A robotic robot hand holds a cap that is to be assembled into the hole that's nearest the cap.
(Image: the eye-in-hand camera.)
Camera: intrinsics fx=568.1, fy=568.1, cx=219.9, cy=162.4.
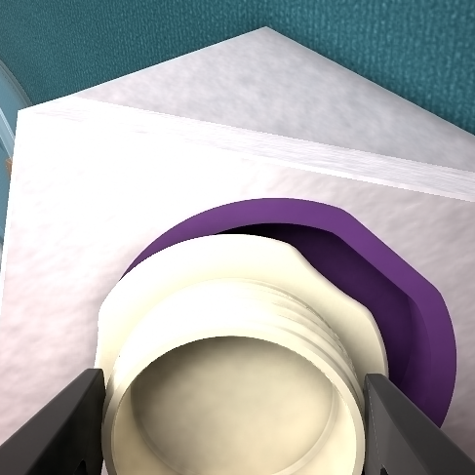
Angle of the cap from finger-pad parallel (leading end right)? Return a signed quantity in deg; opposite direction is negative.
0

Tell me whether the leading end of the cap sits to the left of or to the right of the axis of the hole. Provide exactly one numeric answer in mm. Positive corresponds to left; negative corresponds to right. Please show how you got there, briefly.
Leading end at (234, 374), hole at (274, 370)
Gap along the axis ≈ 1.5 mm
Pushed straight in, it lands at (234, 371)
Its miss has a component of 40.1 px left
Scale that way ≈ 4.69 px/mm
Offset = 40.1 / 4.69 = 8.6 mm
Final answer: 8.6

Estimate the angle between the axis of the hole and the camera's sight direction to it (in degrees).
32°

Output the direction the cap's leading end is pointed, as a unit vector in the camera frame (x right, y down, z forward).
[0.03, -0.20, 0.98]

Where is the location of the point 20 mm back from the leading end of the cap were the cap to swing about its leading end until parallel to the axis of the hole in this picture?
(232, 439)

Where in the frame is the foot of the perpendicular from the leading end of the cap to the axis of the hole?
(274, 374)
